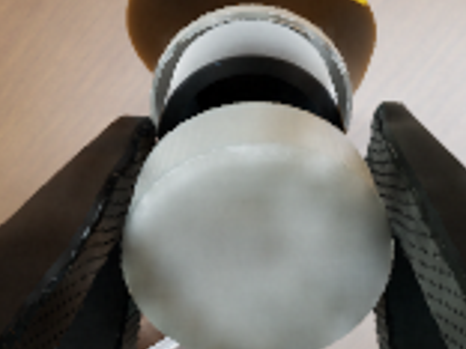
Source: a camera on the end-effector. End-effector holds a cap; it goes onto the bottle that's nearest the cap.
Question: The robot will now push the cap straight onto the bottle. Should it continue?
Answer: No. Swing the cap's back end 4.5 deg farther from the camera, pivoting on its leading end. Shift the cap 7.2 mm closer to the camera. Then guide it straight on.
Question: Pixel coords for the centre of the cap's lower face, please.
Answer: [255, 213]
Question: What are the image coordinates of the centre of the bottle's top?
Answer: [251, 142]
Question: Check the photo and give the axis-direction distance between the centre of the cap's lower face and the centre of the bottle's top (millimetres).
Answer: 6.5 mm
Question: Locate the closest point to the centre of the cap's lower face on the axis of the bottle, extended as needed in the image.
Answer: [250, 164]
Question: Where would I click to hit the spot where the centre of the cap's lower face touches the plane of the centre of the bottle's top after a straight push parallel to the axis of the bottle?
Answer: [255, 189]
